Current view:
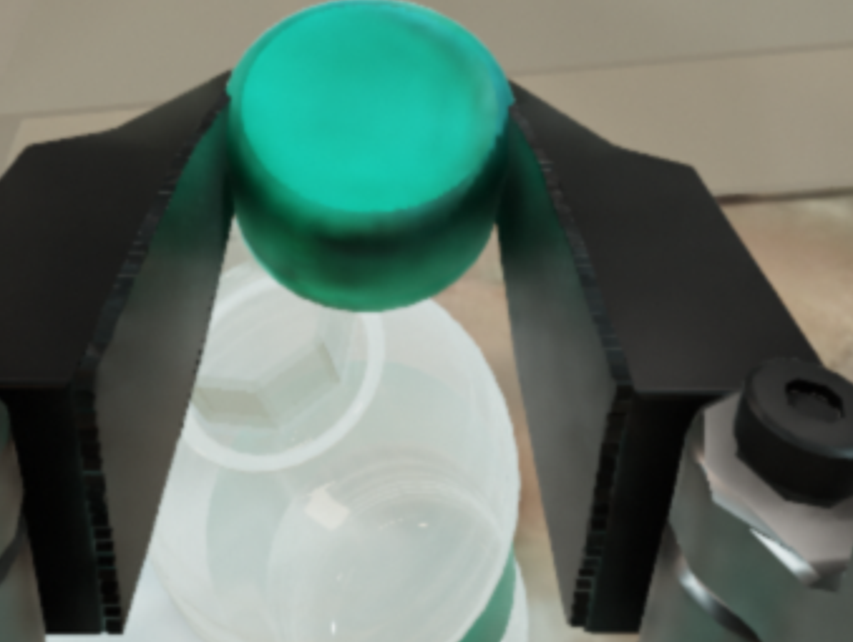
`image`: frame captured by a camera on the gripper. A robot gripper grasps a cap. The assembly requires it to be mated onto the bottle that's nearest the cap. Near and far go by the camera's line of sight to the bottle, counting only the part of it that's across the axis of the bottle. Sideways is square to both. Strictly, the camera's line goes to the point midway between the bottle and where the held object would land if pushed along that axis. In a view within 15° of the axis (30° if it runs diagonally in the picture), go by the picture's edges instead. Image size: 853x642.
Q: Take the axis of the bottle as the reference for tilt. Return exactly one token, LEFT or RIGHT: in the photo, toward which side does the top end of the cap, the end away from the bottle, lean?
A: RIGHT
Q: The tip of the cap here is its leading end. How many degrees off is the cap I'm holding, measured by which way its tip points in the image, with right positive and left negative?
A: -7.1°
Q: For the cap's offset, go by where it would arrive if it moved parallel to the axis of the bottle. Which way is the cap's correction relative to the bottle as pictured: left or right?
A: Left
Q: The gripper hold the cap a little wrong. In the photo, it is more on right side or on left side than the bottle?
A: Right side
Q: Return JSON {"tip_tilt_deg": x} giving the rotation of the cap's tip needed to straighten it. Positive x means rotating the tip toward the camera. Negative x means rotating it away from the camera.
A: {"tip_tilt_deg": 8.6}
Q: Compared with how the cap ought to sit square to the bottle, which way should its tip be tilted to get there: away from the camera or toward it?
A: Toward it
